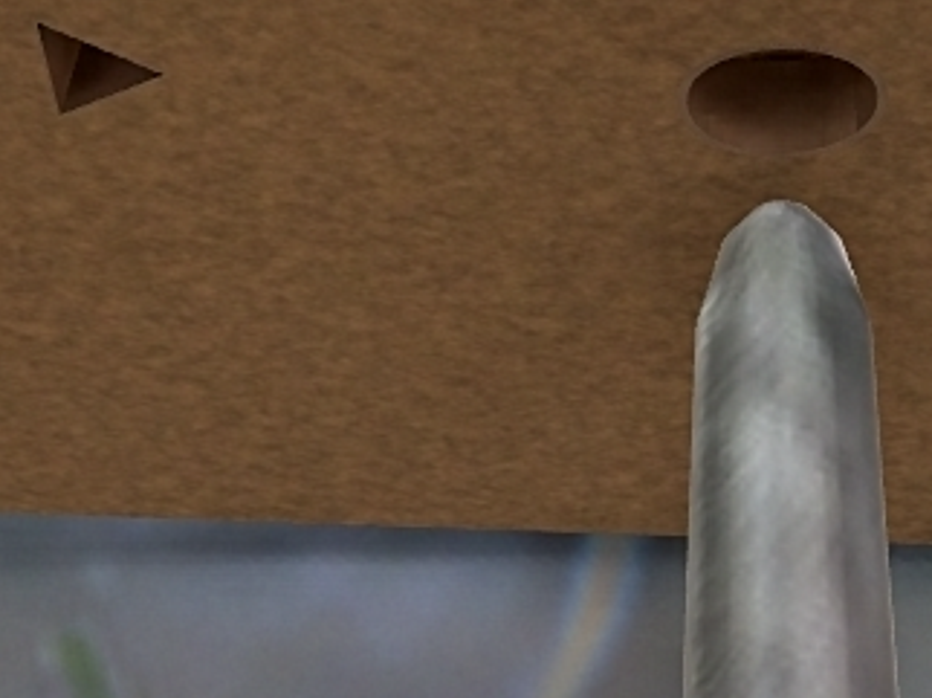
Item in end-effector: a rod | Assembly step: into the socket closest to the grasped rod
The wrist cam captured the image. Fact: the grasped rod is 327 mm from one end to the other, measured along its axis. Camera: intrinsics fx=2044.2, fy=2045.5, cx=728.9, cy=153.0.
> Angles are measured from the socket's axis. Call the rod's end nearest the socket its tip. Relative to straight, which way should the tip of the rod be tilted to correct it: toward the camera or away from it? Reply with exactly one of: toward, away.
toward

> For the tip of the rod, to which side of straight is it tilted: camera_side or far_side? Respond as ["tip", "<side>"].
["tip", "far_side"]

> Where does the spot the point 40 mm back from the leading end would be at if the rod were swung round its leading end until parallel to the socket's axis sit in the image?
(792, 624)

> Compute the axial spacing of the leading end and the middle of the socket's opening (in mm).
13.6 mm

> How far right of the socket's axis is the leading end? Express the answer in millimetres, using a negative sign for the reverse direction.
-0.3

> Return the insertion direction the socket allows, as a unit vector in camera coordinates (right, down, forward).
[0.00, -0.74, 0.68]

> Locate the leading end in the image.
(781, 218)

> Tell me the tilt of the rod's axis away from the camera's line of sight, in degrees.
42.4 degrees

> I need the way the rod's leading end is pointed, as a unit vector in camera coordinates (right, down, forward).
[0.00, -0.65, 0.76]

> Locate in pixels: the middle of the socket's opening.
(782, 102)

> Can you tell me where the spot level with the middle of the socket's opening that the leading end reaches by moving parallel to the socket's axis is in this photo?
(778, 106)
